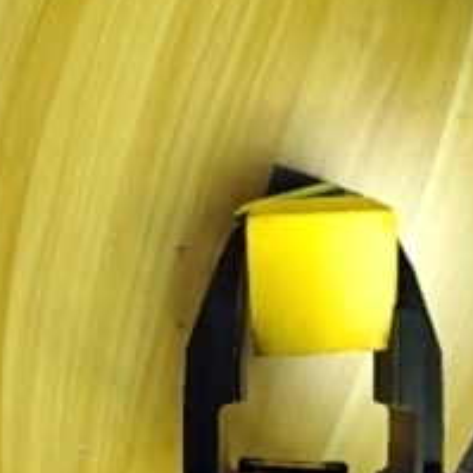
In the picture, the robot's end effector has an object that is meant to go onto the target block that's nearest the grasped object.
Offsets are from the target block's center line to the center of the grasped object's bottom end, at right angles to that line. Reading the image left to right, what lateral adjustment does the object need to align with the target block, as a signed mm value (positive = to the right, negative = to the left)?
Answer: -4.2 mm
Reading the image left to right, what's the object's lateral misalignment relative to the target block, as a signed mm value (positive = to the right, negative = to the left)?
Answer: +4.2 mm
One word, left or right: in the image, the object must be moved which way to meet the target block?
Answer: left
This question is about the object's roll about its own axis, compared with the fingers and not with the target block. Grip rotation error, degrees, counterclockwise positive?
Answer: +6°
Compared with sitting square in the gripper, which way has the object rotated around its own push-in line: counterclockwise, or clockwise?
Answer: It has rotated counterclockwise, by 6 degrees.
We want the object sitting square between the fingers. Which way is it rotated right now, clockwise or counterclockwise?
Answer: Right now it's rotated counterclockwise, by 6°.
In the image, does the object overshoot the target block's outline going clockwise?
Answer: Yes.
